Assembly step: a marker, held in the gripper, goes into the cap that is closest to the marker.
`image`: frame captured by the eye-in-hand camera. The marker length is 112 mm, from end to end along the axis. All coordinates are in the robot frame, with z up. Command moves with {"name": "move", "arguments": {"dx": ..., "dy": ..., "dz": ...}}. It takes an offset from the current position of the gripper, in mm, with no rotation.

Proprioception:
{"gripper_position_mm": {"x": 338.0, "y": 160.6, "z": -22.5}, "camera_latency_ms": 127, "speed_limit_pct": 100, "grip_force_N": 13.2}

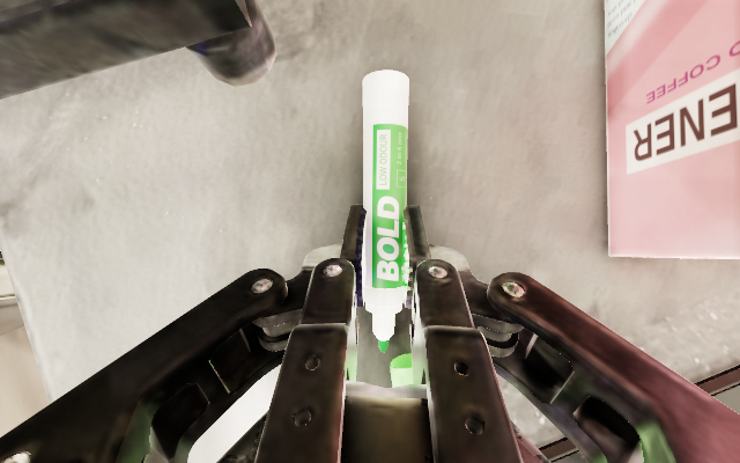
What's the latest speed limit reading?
100%
